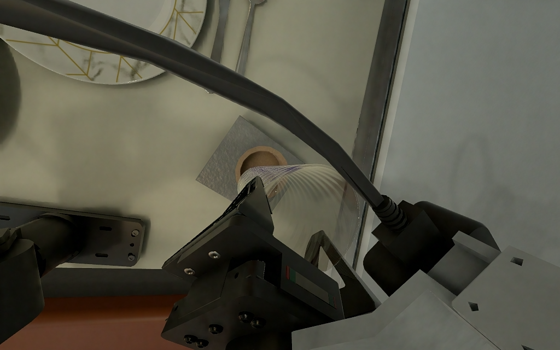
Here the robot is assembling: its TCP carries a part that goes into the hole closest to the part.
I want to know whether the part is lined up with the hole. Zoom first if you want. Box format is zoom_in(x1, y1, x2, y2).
zoom_in(190, 130, 330, 270)
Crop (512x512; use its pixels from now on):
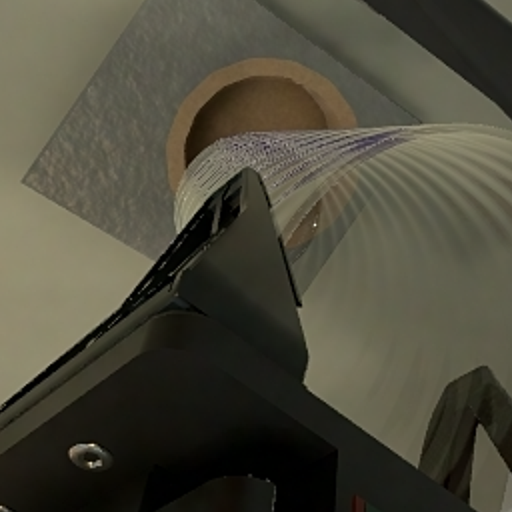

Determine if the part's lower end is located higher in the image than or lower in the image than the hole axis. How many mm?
lower, 18 mm

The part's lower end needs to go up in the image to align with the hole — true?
yes

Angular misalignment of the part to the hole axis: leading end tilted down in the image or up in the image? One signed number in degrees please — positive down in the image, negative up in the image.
2.5

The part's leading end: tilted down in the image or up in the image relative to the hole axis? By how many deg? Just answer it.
down, 2.5 degrees

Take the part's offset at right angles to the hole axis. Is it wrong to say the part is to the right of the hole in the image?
Yes

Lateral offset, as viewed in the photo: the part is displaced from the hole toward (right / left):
Left

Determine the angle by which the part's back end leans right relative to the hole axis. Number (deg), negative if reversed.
8.5

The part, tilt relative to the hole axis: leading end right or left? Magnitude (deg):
left, 8.5 degrees
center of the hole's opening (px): (266, 157)
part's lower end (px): (249, 207)
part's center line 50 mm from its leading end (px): (291, 234)
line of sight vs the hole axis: 12.3 degrees
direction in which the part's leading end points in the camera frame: [-0.37, -0.12, 0.92]

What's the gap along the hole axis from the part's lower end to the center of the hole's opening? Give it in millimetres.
Can't tell exactly from nearly end-on: roughly 0 to 29 mm. A look from the side would settle it.
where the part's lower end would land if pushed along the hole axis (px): (247, 203)
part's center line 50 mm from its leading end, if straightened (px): (268, 243)
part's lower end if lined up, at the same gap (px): (269, 160)
